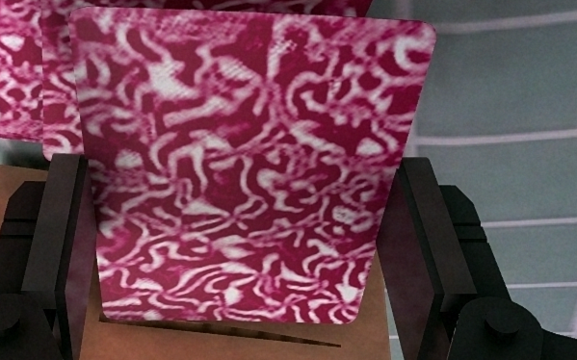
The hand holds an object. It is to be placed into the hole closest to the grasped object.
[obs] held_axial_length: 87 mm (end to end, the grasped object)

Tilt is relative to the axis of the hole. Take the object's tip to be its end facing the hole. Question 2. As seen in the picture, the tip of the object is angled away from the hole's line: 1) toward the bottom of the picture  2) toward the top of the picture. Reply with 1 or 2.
1
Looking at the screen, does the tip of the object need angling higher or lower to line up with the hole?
Higher
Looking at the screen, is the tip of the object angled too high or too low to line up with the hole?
Too low
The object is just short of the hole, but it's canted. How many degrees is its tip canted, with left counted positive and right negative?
-13°
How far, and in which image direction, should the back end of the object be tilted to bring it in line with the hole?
13° to the right
